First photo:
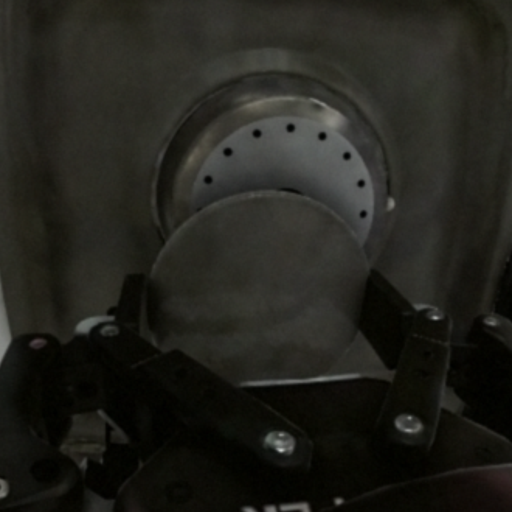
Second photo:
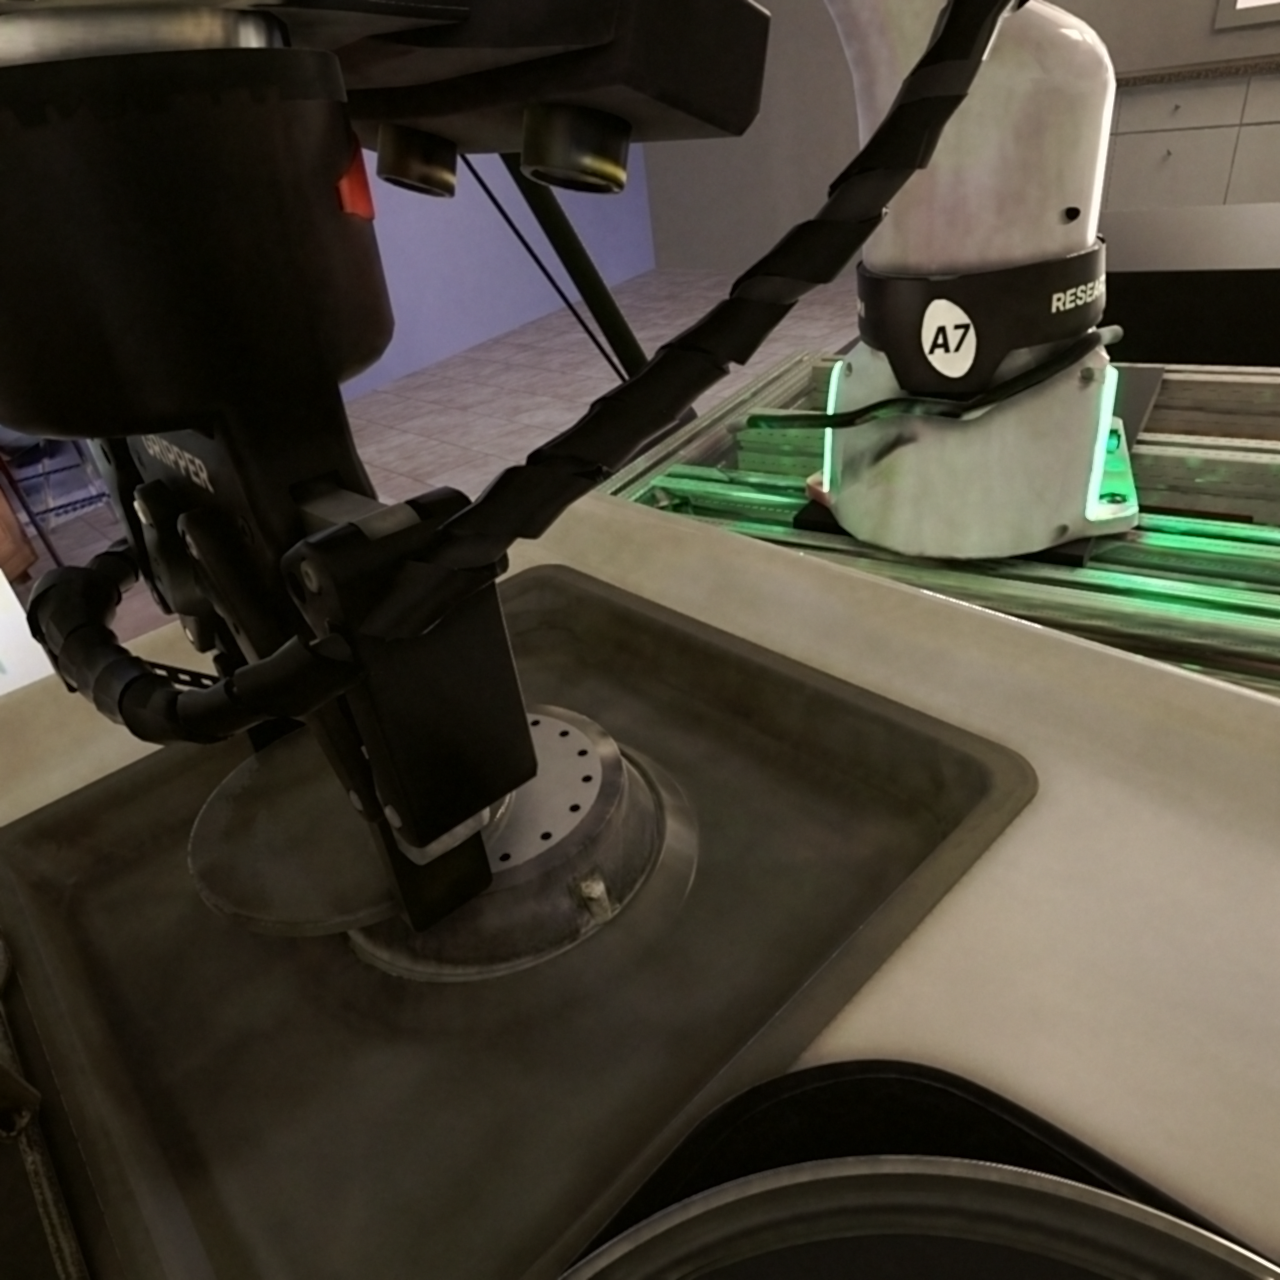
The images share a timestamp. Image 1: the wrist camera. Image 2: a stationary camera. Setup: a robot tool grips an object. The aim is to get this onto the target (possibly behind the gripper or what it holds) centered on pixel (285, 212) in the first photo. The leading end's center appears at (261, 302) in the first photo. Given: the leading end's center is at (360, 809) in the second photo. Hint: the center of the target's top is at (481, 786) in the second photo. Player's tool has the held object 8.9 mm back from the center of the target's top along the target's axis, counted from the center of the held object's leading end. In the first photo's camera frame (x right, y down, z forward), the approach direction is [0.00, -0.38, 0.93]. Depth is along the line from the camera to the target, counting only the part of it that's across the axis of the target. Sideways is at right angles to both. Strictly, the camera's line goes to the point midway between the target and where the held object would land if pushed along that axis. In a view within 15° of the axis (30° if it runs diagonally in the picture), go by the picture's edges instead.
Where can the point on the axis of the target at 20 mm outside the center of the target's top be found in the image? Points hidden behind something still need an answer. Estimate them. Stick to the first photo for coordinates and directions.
(299, 231)
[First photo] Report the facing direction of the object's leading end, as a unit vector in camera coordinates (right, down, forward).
[-0.04, -0.36, 0.93]
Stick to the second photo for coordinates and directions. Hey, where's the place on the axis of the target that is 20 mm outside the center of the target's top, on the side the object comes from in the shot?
(465, 730)
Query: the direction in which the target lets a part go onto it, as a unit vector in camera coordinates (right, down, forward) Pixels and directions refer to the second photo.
[0.13, 0.84, 0.52]
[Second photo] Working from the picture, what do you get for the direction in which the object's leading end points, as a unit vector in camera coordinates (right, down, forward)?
[0.09, 0.84, 0.53]
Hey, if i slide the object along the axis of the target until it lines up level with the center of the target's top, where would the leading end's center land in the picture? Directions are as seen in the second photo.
(369, 834)
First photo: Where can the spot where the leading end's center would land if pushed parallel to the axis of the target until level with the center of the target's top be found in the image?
(257, 291)
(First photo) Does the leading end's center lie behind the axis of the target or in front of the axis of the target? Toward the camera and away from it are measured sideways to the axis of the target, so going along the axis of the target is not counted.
behind
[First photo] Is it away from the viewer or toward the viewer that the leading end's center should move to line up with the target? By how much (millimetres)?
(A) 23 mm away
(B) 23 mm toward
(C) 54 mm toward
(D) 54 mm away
B
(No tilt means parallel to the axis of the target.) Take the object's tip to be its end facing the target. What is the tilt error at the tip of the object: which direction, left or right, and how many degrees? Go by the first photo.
Left, 2°
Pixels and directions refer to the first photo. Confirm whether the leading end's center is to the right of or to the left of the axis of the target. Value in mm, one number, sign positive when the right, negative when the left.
-22
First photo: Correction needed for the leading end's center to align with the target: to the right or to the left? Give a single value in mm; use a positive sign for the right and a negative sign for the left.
+22
